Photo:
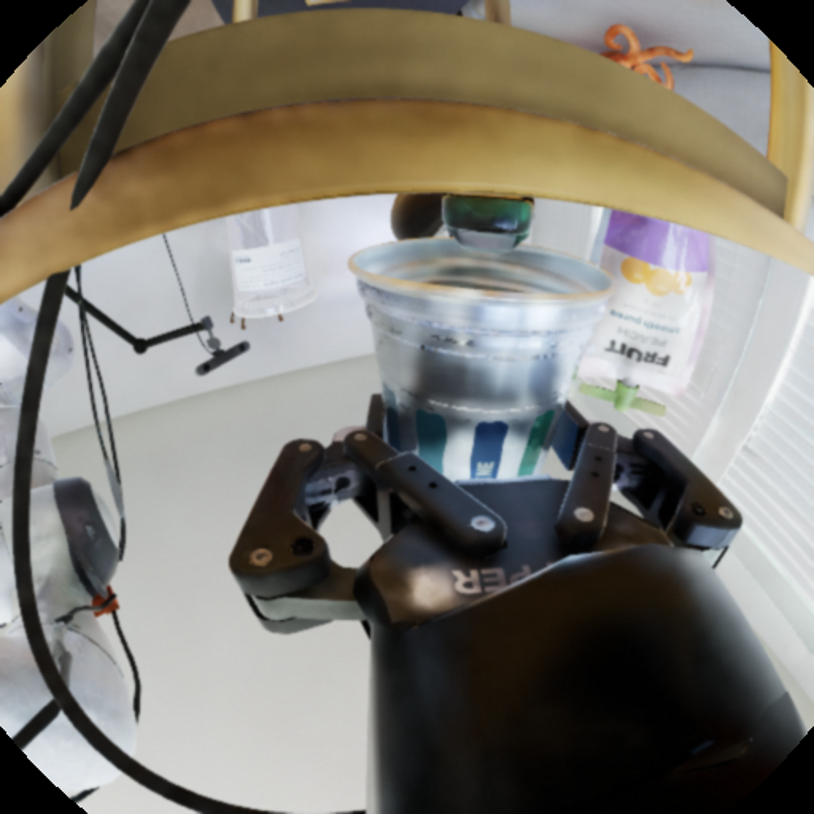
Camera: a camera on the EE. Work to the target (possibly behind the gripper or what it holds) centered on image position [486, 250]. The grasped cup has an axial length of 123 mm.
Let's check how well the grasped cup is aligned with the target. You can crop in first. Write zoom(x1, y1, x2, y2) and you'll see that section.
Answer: zoom(320, 60, 790, 530)
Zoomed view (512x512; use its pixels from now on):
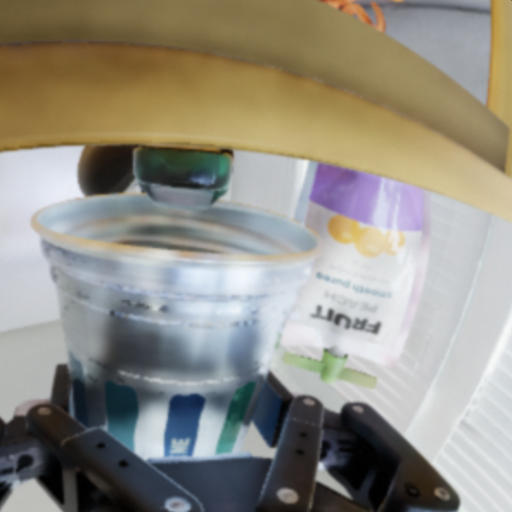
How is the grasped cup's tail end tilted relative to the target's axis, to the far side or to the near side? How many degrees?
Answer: near side, 1°
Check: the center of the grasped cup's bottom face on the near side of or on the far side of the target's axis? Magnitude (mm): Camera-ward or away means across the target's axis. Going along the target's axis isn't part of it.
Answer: Unclear from this view: somewhere between 0.0 mm and 13.0 mm to the far side. I'd look again from closer, or from another side.
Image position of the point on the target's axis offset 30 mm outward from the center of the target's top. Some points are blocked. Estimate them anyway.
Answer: (176, 291)
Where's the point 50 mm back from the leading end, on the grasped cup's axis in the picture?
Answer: (168, 343)
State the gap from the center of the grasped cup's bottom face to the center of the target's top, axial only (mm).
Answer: 2.1 mm
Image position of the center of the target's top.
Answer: (181, 207)
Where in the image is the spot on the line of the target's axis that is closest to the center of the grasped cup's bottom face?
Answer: (181, 213)
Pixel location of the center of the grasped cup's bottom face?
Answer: (179, 212)
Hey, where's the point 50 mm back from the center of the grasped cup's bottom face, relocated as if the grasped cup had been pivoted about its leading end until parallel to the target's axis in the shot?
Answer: (169, 342)
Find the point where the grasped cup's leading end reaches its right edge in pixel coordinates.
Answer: (318, 232)
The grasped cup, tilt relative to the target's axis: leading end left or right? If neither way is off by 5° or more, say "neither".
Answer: neither
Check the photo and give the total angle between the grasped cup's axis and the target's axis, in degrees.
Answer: 2°
